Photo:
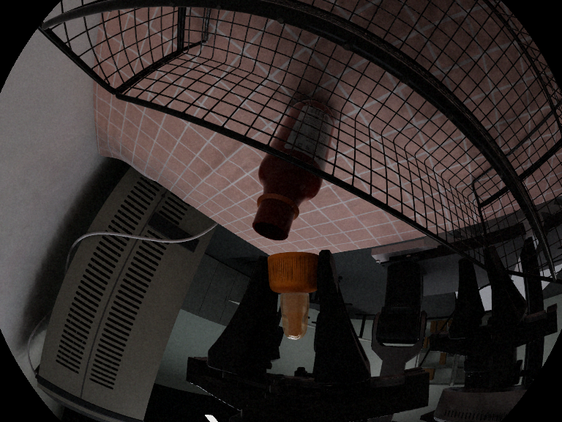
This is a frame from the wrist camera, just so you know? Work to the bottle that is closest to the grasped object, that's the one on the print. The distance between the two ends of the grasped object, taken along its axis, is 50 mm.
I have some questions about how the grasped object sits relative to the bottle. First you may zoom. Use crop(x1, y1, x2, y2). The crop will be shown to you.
crop(220, 180, 430, 390)
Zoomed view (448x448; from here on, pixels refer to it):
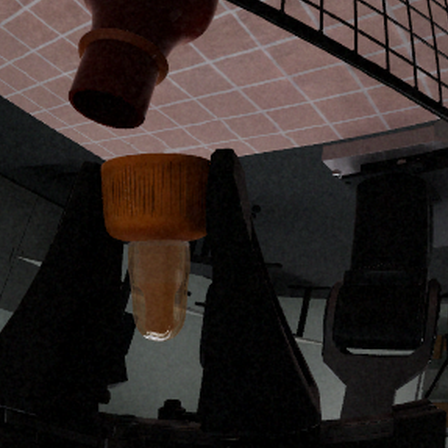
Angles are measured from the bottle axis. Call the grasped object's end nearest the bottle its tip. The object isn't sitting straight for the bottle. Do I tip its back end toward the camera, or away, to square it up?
Toward
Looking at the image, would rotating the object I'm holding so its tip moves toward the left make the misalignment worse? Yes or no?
Yes
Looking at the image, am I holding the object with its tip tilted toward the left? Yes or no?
Yes
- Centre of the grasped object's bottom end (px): (157, 166)
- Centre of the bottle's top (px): (105, 109)
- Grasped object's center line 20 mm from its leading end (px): (157, 235)
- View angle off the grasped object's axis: 77.1 deg
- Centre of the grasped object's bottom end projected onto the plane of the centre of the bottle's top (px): (168, 128)
